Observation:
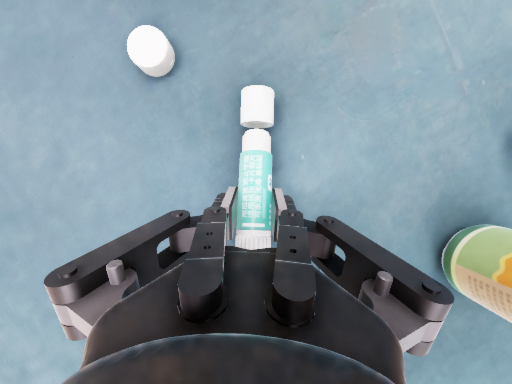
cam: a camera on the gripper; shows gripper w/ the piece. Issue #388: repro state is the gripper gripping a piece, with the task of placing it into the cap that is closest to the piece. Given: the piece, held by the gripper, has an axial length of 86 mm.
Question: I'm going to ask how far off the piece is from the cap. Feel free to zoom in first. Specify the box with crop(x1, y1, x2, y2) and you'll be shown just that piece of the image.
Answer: crop(190, 90, 330, 230)
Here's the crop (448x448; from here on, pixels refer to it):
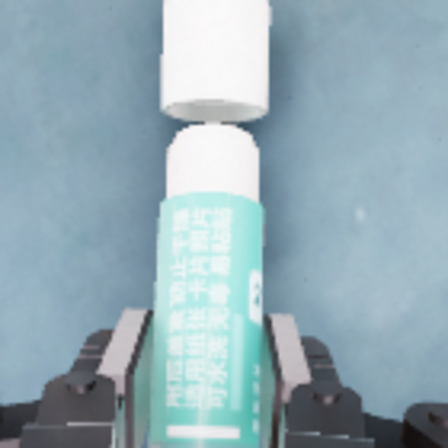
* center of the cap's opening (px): [214, 112]
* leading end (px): [214, 141]
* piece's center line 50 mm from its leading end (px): [206, 350]
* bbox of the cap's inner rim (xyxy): [169, 101, 259, 121]
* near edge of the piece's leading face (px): [214, 123]
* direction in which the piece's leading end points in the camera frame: [0.03, -0.98, 0.18]
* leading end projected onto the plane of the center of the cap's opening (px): [214, 109]
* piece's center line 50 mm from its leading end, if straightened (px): [209, 351]

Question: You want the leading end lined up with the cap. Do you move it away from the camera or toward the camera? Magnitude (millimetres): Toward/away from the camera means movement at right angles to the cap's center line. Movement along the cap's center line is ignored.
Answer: Can't tell exactly from this view: somewhere between 1 mm toward and 14 mm away. I'd look again from closer, or from another side.

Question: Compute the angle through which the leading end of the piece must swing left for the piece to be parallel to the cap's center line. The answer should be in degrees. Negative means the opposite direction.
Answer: 1

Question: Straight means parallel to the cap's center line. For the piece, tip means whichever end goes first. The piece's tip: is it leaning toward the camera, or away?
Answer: away

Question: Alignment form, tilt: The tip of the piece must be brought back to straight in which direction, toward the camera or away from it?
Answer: The tip must be brought back 15° toward the camera.
